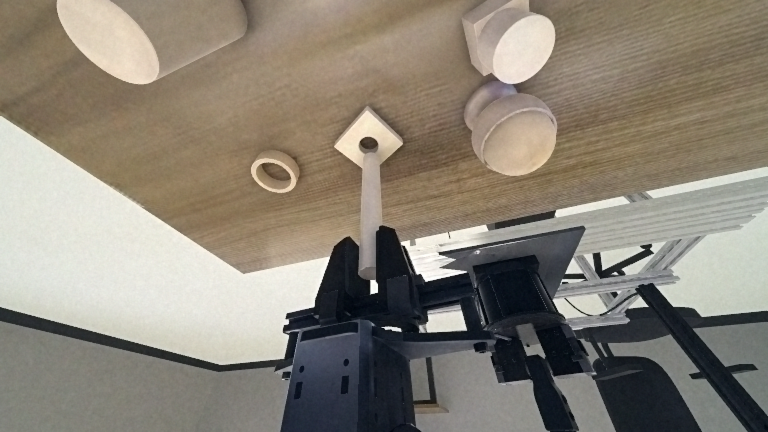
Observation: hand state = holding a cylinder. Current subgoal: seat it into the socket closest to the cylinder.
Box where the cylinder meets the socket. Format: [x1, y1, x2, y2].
[320, 110, 420, 210]
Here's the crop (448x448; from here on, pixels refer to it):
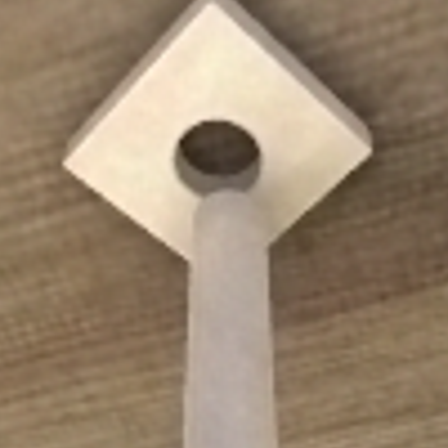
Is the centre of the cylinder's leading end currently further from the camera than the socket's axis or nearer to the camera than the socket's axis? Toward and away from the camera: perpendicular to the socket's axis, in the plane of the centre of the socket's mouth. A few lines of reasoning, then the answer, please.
Leading end at (229, 221), socket at (218, 161)
Gap along the axis ≈ 4.4 mm
Pushed straight in, it lands at (229, 209)
Its miss has a component of 46.8 px further from the camera
Scale that way ≈ 4.37 px/mm
Offset = 46.8 / 4.37 = 10.7 mm
So: Further
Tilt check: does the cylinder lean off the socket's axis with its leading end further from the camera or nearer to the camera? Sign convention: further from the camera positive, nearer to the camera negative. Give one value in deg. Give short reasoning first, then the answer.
If it were straight, the cylinder would be seen about 33° from end-on
It's seen about 33° from end-on
Its back end leans 33 - 33 = 0°
So: 0
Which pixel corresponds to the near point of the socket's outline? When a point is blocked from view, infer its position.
(220, 121)
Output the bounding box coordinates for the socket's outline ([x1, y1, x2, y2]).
[175, 121, 261, 199]
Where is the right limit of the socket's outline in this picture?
(261, 165)
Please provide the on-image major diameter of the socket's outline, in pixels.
87 px
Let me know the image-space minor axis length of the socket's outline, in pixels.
78 px
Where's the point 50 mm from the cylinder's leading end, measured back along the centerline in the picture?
(227, 384)
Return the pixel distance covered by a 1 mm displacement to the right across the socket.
5.0
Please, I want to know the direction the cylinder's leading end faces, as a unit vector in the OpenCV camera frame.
[-0.03, -0.72, 0.69]
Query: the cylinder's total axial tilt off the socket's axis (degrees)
1°
